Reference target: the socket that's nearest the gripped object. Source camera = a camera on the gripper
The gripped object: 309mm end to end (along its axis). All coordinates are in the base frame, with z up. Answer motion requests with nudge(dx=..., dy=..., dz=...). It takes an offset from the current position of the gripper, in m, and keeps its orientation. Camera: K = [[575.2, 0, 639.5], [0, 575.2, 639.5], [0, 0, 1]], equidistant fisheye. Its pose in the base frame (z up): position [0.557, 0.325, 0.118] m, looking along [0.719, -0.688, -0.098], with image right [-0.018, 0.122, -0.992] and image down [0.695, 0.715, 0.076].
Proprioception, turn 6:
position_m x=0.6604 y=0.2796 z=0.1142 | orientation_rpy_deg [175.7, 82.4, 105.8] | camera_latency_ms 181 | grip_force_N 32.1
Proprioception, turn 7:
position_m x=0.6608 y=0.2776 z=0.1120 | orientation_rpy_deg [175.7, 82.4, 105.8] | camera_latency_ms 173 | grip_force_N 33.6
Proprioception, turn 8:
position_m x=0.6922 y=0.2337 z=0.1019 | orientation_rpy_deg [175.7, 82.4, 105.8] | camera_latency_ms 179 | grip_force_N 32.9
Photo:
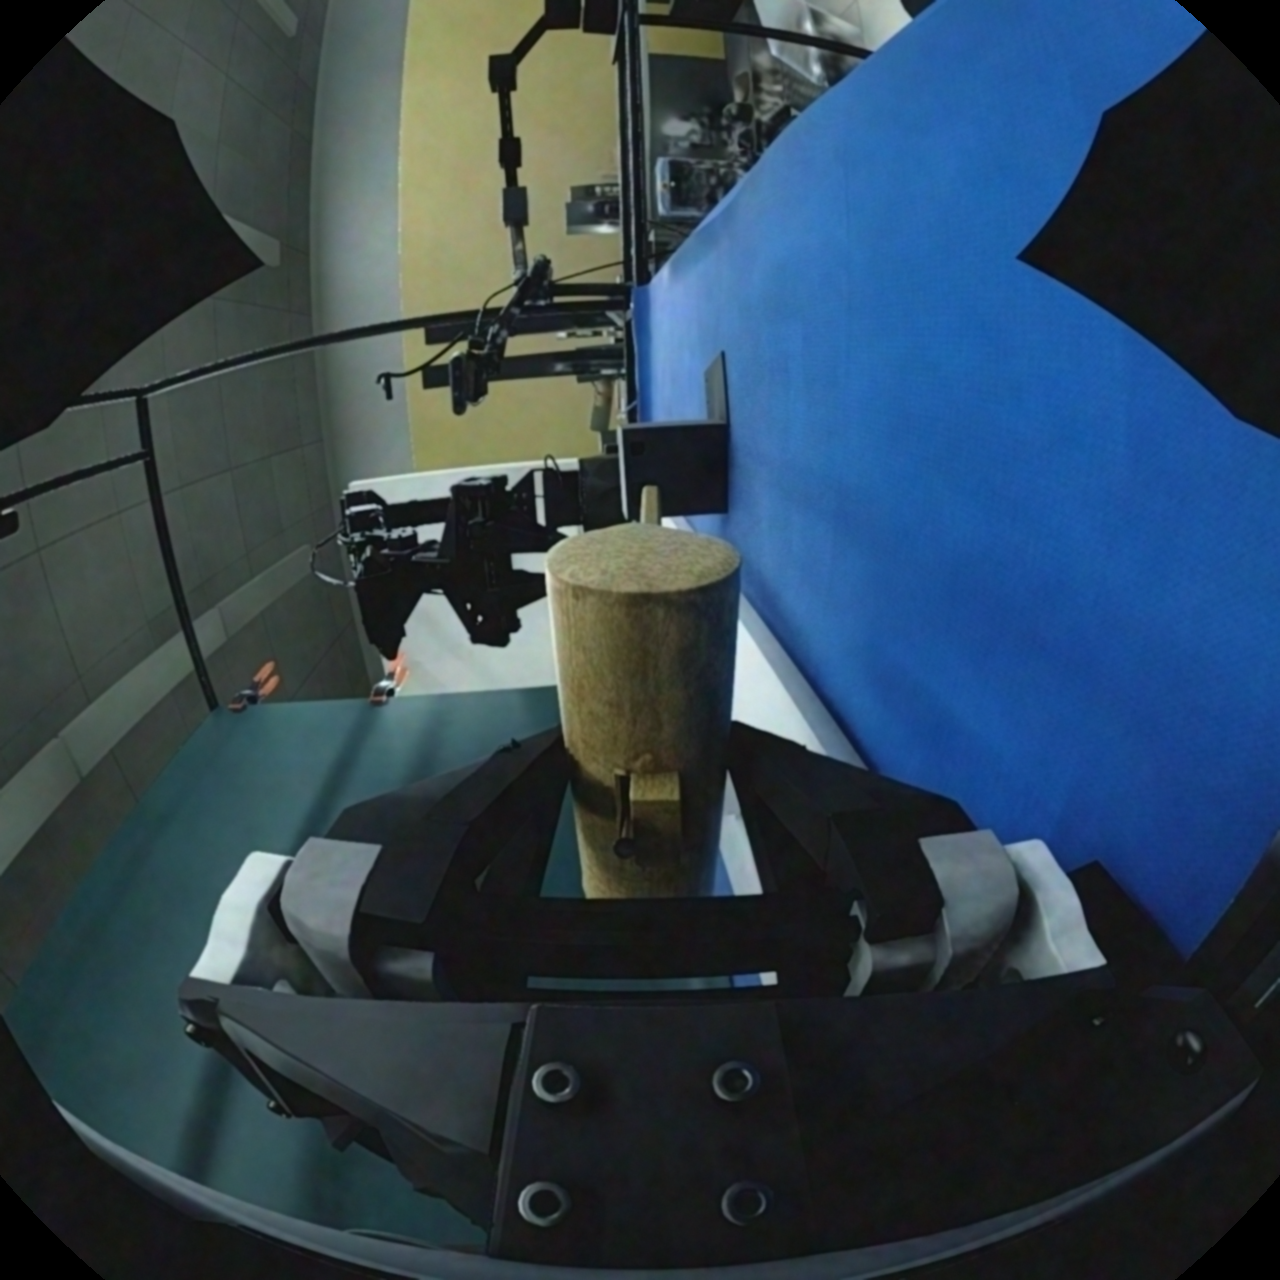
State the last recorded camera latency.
179 ms

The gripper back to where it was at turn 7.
nudge(dx=-0.0314, dy=0.0439, dz=0.0101)

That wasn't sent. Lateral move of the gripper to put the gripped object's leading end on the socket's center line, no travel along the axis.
nudge(dx=0.0047, dy=0.0015, dz=0.0047)
